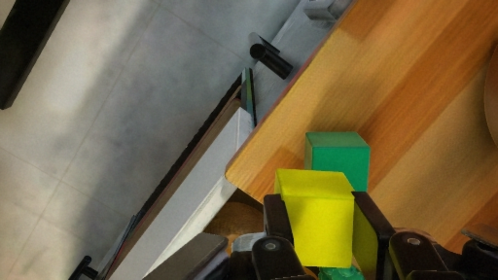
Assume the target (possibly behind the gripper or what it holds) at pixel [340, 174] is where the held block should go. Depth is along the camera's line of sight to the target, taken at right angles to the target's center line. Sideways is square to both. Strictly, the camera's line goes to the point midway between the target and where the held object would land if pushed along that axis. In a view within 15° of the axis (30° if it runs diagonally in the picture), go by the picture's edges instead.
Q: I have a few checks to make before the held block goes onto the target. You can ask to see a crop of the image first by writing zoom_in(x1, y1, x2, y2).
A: zoom_in(150, 30, 400, 280)
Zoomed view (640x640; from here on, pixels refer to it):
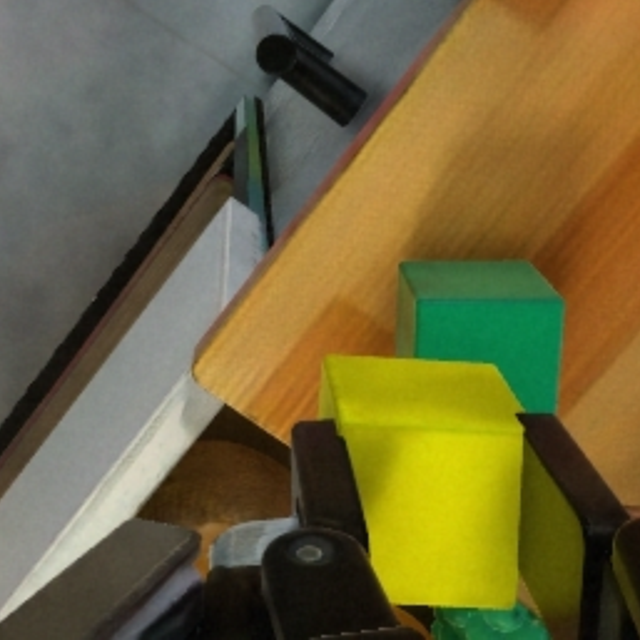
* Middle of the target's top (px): (488,369)
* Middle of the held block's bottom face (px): (400,437)
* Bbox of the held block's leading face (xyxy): [308, 352, 496, 518]
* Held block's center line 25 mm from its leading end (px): (425,506)
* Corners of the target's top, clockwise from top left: (418,300), (566,299), (555,435), (412,436)
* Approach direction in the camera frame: [-0.01, -0.29, 0.96]
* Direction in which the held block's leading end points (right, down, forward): [-0.02, -0.28, 0.96]
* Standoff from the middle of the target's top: 32.1 mm
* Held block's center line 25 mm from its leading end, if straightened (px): (423,507)
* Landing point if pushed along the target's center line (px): (378,369)

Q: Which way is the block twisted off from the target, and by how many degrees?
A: Clockwise, 4°

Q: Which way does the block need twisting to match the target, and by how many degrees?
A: Counterclockwise, 4°

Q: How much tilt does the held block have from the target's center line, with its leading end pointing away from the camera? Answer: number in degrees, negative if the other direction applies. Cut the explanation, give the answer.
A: 0

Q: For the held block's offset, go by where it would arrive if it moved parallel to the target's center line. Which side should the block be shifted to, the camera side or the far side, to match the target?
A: The far side, 9.3 mm.

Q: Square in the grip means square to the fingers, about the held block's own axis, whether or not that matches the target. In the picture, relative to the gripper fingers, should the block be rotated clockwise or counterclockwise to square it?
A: It should be rotated counterclockwise.

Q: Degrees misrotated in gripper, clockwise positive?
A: +5°

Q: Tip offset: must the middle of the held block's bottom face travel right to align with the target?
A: Yes
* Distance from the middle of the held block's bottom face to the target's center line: 21.8 mm
